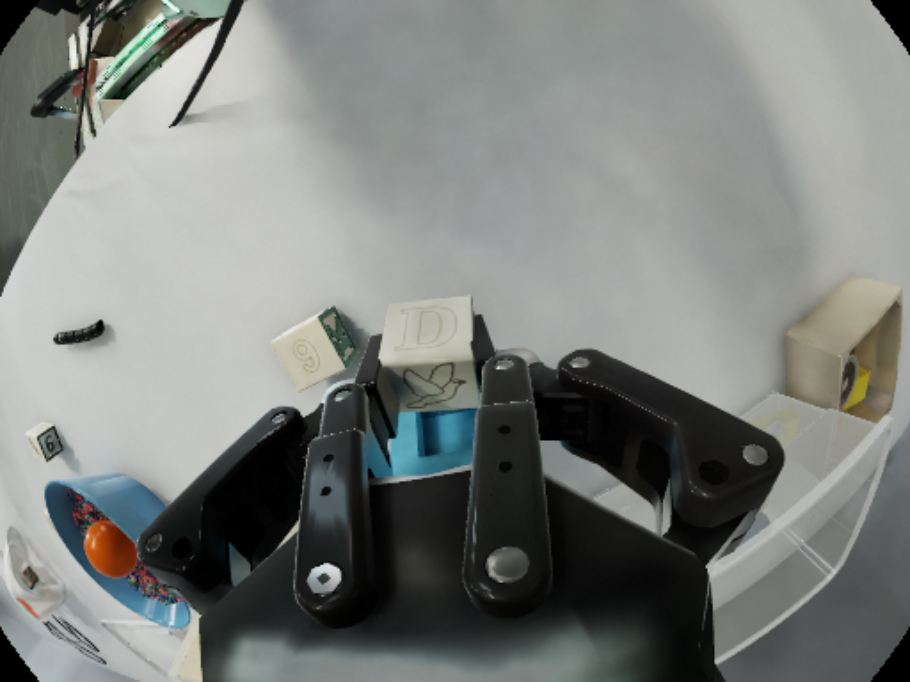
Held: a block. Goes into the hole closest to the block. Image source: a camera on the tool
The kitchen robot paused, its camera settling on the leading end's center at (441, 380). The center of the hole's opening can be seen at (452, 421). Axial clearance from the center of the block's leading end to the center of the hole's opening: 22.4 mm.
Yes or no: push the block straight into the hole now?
No. Swing the block's rear end 6° away from the camera, pivoting on its leading end. Twist it 8° counterclockwise, as seen from its rear end. Move the block 3 mm toward the camera. Then push it straight in.

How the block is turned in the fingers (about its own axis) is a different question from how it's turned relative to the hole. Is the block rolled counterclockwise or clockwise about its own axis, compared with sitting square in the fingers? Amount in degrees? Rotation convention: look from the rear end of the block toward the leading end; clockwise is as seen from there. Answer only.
clockwise, 8°

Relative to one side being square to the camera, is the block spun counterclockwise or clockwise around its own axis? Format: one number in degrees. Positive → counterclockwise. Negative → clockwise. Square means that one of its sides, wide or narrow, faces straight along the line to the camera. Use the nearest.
-14

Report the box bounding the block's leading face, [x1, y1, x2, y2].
[400, 348, 482, 414]

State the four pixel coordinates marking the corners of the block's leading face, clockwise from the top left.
(407, 355), (479, 348), (482, 409), (400, 414)

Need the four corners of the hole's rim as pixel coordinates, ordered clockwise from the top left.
(414, 401), (483, 387), (496, 442), (418, 457)

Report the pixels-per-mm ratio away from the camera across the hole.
1.8

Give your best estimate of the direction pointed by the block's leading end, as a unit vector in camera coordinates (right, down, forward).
[0.14, 0.68, 0.72]

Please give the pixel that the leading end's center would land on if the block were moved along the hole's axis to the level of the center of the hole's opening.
(451, 415)

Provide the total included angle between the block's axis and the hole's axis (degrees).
6°
